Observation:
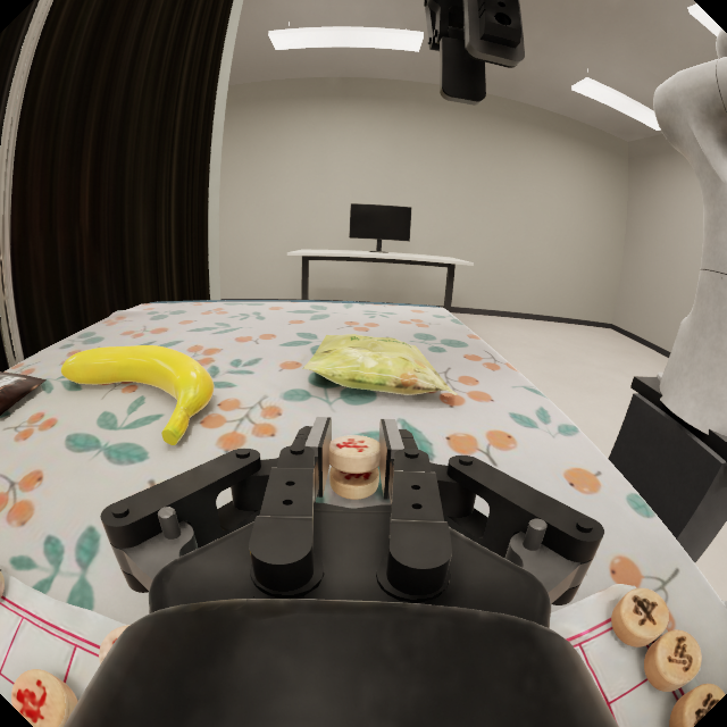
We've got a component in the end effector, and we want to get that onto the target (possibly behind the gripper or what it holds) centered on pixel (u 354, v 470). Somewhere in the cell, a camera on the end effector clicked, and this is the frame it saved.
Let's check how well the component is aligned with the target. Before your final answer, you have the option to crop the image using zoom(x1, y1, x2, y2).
zoom(290, 420, 410, 540)
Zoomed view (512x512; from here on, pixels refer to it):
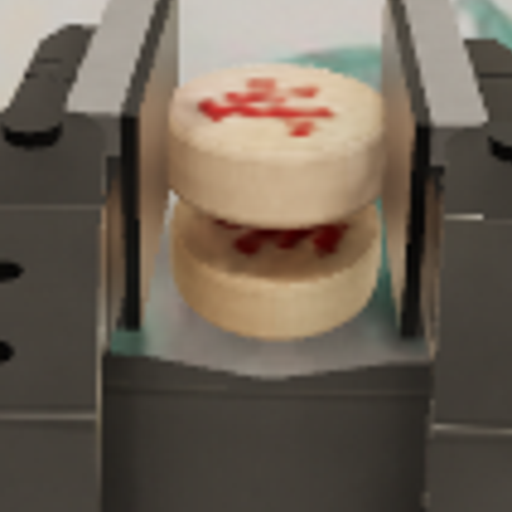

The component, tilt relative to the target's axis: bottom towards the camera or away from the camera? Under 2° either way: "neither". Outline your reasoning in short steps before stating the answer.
If it were straight, the component would be seen about 52° from end-on
It's seen about 64° from end-on
Its tail end leans 64 - 52 = 12° away from the camera, so its bottom points towards the camera
So: towards

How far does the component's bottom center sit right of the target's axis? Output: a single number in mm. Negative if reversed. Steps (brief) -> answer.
Bottom at (276, 181), target at (276, 214)
Gap along the axis ≈ 8.8 mm
Pushed straight on, it lands at (273, 241)
Its miss has a component of 2.0 px left
Scale that way ≈ 8.69 px/mm
Offset = 2.0 / 8.69 = 0.2 mm
So: -0.2

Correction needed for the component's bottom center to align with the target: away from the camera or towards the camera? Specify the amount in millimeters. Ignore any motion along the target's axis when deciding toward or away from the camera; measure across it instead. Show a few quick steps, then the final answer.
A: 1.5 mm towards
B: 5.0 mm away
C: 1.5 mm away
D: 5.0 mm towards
Bottom at (276, 181), target at (276, 214)
Gap along the axis ≈ 8.8 mm
Pushed straight on, it lands at (273, 241)
Its miss has a component of 27.5 px towards the camera
Scale that way ≈ 5.51 px/mm
Offset = 27.5 / 5.51 = 5.0 mm
So: B

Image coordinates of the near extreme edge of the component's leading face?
(273, 233)

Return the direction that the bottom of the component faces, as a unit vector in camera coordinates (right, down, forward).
[-0.03, 0.99, 0.16]

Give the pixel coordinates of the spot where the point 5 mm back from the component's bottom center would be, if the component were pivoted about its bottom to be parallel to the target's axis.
(277, 145)
